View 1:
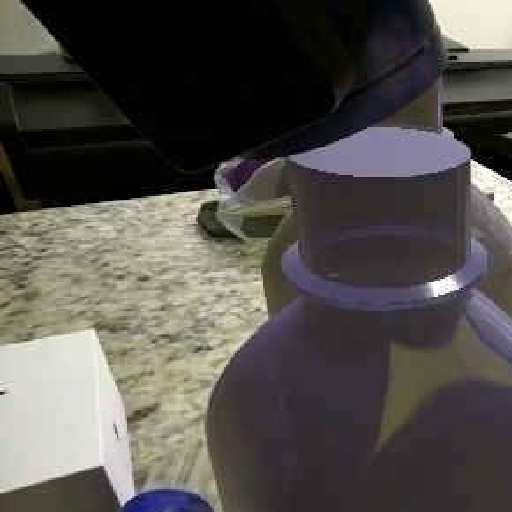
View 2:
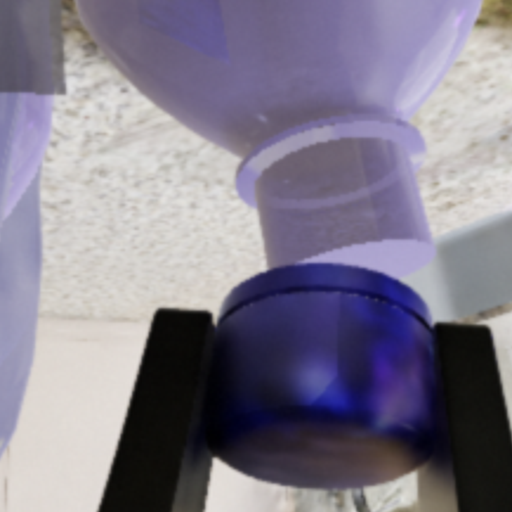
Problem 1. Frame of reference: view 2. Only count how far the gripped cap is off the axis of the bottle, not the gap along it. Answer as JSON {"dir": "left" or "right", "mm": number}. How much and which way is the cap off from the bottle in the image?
{"dir": "left", "mm": 5.8}
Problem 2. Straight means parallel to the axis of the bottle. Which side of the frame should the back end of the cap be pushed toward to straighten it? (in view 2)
Right
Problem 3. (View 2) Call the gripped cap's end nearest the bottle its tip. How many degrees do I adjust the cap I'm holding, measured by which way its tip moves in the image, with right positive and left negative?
-11°
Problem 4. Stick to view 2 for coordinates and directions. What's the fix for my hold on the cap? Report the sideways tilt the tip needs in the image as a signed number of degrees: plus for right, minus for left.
-11°
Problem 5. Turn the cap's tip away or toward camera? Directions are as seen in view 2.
toward
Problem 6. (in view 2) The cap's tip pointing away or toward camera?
away
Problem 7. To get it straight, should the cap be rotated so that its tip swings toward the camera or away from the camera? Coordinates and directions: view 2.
Toward the camera
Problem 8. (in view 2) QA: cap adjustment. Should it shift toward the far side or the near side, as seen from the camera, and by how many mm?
Far side, 3.6 mm
